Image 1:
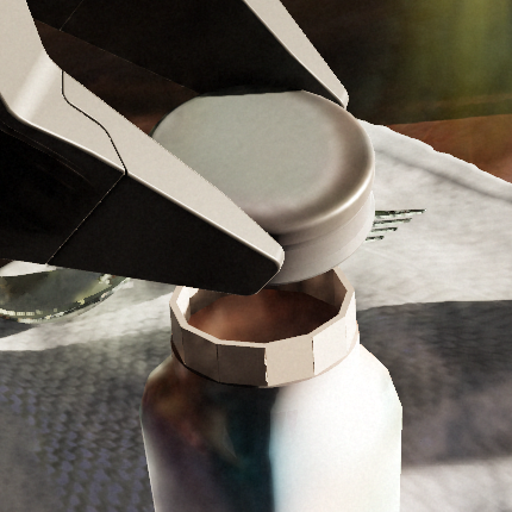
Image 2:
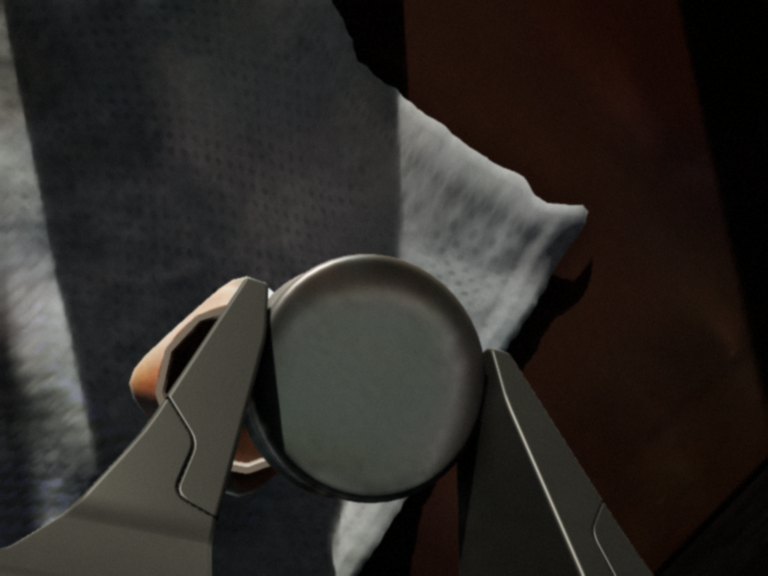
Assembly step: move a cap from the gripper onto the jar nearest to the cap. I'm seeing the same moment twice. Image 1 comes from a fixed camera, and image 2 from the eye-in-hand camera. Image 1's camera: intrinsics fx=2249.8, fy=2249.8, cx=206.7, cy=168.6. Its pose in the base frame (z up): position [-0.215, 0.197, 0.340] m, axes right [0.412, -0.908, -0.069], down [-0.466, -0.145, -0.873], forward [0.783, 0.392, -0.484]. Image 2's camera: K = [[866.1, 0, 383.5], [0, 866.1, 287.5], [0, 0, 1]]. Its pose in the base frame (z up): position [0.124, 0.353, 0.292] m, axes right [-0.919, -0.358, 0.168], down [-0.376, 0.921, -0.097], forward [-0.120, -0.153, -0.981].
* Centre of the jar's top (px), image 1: (261, 296)
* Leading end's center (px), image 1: (258, 208)
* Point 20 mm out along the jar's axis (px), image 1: (255, 207)
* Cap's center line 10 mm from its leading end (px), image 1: (257, 166)
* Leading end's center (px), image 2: (352, 379)
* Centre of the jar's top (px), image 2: (243, 386)
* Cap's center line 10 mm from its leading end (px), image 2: (370, 376)
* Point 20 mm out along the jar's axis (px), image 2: (244, 388)
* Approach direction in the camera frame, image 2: [-0.17, 0.10, 0.98]
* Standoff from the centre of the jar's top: 30.7 mm
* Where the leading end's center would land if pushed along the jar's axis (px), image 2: (333, 378)
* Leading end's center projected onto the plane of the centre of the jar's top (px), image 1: (267, 350)
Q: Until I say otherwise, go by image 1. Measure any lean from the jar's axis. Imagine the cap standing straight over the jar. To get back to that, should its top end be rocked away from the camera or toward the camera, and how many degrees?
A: Away from the camera, 11 degrees.
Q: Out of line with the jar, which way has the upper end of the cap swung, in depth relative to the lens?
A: Toward the lens
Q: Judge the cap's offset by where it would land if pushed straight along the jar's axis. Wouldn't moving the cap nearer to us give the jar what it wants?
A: No
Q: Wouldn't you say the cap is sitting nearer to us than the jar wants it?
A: Yes
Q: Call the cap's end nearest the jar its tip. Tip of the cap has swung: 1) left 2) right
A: 1
